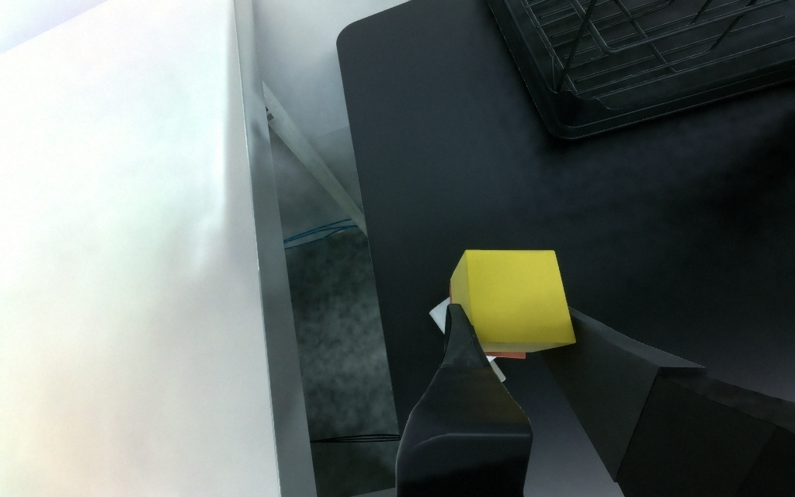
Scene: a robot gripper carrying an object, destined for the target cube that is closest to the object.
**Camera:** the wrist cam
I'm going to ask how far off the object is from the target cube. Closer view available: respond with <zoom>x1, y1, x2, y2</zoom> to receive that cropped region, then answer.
<zoom>410, 250, 550, 390</zoom>
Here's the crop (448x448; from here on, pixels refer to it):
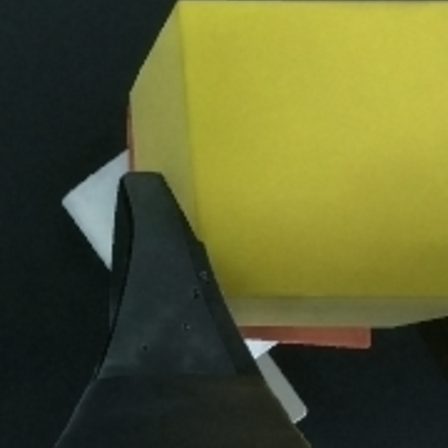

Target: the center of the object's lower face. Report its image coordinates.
[254, 202]

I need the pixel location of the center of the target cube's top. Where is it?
[243, 217]

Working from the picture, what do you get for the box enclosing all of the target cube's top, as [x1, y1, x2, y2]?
[126, 101, 374, 350]

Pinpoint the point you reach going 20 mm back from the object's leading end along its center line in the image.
[298, 168]

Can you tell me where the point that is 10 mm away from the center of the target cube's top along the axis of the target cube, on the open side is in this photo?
[248, 213]

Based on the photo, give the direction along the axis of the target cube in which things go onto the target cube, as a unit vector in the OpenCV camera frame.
[0.21, 0.30, 0.93]

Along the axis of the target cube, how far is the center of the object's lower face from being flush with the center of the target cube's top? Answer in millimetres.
Can't tell exactly from nearly end-on: probably 0 to 14 mm. A look from the side would settle it.

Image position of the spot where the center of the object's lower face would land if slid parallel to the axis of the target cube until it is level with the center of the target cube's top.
[250, 205]

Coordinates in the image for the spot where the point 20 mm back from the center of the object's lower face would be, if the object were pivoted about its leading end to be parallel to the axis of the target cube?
[268, 189]

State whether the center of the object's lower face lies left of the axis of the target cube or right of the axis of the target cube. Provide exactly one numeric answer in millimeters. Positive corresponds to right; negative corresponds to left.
1.3

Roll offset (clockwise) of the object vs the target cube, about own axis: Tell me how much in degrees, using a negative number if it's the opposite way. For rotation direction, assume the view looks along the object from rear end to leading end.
-3.7

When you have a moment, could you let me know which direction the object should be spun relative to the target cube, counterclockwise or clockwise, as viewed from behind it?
Clockwise

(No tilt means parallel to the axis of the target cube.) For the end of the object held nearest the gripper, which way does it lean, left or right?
right

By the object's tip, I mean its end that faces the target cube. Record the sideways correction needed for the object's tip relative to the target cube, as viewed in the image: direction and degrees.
Right, 11.3°

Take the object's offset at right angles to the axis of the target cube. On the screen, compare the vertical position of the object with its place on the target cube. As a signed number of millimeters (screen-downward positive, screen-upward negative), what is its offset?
-1.8 mm

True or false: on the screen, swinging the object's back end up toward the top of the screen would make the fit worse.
True

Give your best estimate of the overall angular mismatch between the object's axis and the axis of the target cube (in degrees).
13.5
